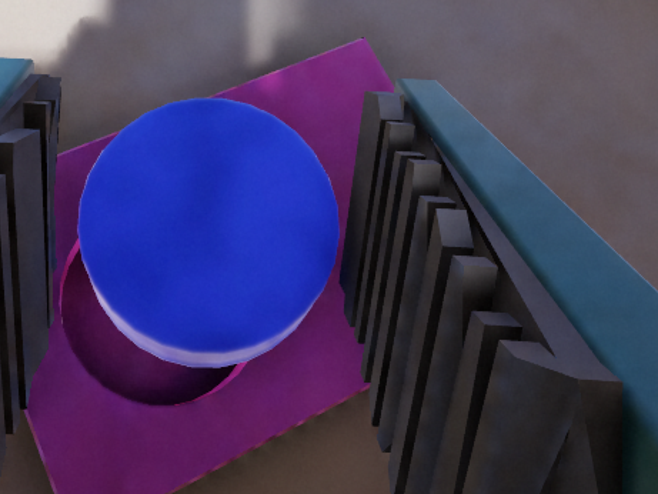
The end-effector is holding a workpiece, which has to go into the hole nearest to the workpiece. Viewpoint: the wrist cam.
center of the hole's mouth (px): (165, 294)
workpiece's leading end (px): (205, 243)
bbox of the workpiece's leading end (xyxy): [87, 133, 323, 367]
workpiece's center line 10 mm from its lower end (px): (208, 221)
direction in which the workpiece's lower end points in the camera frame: [0.00, 0.39, 0.92]
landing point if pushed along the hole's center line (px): (179, 280)

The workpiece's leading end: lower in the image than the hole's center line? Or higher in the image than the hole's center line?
higher

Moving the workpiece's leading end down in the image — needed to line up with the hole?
yes

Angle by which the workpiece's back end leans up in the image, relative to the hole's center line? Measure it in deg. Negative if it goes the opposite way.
1

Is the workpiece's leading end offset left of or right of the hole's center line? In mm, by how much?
right, 2.3 mm

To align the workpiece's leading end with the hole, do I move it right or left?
left

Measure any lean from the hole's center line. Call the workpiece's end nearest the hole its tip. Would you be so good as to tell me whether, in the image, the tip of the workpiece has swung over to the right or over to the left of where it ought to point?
It has swung 7° over to the right.

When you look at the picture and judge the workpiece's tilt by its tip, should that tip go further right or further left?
The tip should go further left.
